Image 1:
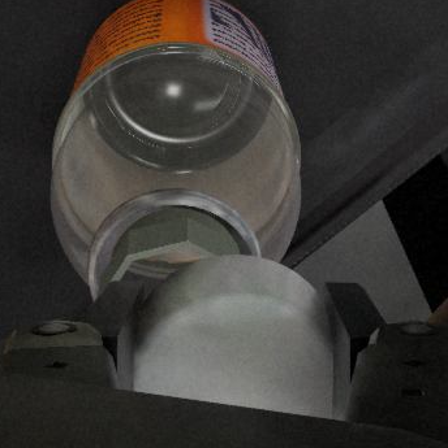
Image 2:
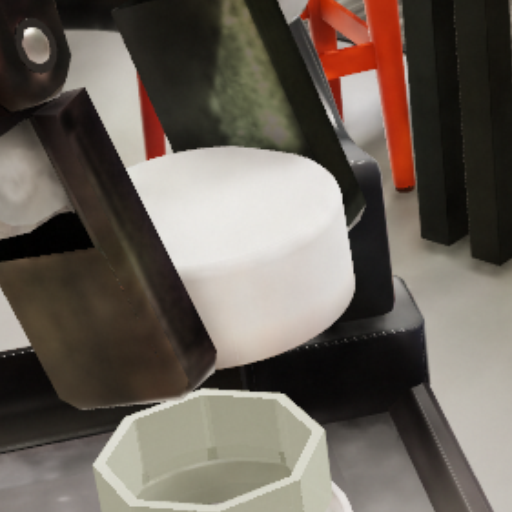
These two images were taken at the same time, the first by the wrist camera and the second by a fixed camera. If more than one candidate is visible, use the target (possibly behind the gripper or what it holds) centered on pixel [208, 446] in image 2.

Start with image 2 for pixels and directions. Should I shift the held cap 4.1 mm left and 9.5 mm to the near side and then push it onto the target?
Yes. It's already straight, so go ahead.
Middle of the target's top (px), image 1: [175, 311]
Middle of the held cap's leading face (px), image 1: [233, 345]
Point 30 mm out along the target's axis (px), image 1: [173, 413]
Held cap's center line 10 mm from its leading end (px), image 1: [234, 380]
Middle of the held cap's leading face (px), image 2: [218, 299]
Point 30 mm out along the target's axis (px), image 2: [174, 233]
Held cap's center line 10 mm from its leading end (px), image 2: [207, 230]
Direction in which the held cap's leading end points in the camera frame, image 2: [0.10, 0.86, 0.50]
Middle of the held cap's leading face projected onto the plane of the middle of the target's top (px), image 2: [234, 403]
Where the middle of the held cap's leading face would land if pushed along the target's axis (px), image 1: [229, 298]
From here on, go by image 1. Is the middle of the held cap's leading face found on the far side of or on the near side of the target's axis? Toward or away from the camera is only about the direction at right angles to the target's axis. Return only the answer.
Near side
